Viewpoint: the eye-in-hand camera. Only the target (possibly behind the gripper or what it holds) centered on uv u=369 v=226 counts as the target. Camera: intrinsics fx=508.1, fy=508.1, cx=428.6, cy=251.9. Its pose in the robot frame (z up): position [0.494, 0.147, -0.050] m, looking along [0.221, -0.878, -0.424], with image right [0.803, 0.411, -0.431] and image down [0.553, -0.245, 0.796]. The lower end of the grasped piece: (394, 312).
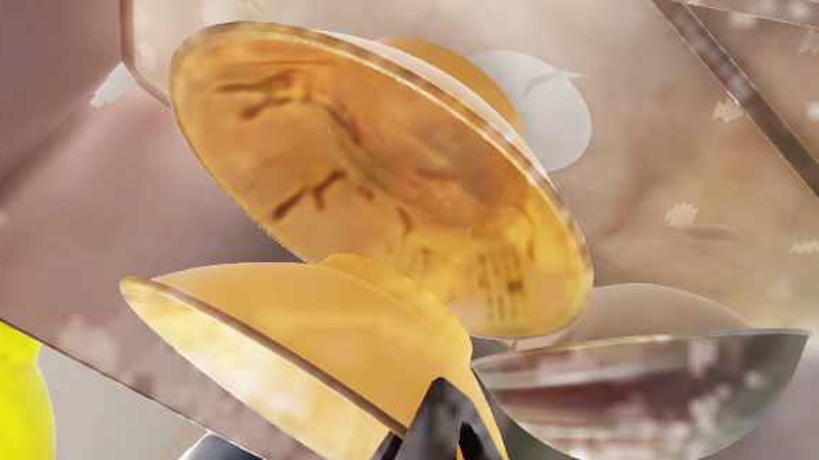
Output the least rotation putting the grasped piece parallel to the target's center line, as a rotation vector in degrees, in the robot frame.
[2, 5, 0]
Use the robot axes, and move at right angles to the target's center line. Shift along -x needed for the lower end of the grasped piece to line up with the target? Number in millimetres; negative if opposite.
28
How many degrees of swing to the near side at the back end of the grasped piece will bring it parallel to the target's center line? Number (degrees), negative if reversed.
-3
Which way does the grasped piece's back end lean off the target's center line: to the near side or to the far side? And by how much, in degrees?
3° to the near side
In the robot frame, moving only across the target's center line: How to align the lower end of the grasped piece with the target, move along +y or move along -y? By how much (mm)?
6 mm -y
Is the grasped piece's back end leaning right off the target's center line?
No
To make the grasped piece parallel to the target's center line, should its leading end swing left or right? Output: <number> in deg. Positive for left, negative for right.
5
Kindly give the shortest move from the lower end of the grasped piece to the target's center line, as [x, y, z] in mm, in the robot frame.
[-28.4, -6.3, 0.0]
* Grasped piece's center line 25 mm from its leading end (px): (363, 359)
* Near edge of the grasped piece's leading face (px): (418, 283)
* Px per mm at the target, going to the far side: 0.9
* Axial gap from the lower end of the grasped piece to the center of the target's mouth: 31 mm
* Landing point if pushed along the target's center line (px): (424, 256)
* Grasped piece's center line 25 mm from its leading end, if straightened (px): (366, 363)
